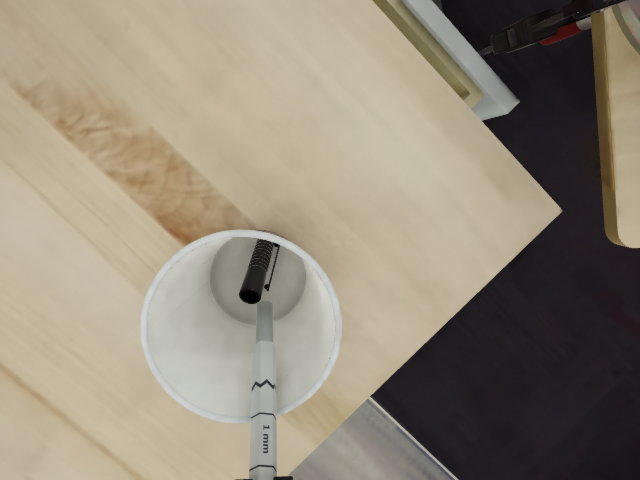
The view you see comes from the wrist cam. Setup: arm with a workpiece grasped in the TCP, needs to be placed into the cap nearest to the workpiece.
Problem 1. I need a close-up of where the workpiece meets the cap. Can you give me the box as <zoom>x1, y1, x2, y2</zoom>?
<zoom>220, 270, 320, 370</zoom>
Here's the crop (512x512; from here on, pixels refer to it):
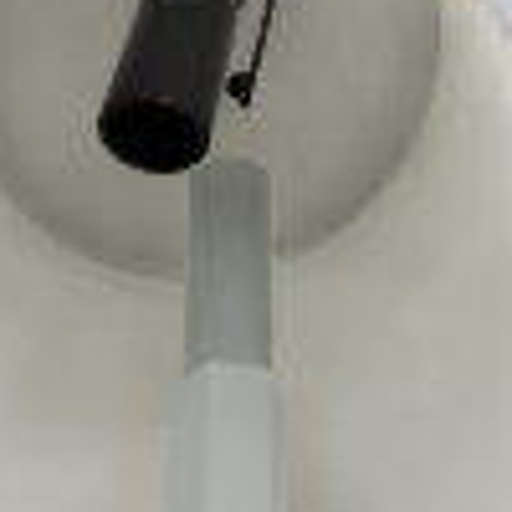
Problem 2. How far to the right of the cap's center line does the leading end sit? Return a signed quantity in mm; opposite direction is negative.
+9.2
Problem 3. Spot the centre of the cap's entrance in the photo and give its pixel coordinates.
(153, 136)
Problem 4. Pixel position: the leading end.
(230, 186)
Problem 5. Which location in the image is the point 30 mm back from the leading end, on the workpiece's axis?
(227, 424)
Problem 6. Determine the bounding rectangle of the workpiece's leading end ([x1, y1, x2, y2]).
[187, 157, 272, 214]
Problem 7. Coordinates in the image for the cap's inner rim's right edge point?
(200, 148)
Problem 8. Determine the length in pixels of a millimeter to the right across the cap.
9.4
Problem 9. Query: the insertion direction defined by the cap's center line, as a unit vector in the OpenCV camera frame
[0.10, -0.64, 0.76]
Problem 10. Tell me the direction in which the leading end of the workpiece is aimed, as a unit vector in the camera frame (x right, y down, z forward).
[-0.08, -0.65, 0.76]
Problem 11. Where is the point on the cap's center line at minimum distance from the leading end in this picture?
(140, 179)
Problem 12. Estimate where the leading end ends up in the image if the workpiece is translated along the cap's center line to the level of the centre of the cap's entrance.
(241, 143)
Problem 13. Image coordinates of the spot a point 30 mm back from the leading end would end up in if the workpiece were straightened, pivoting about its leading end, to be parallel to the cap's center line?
(170, 421)
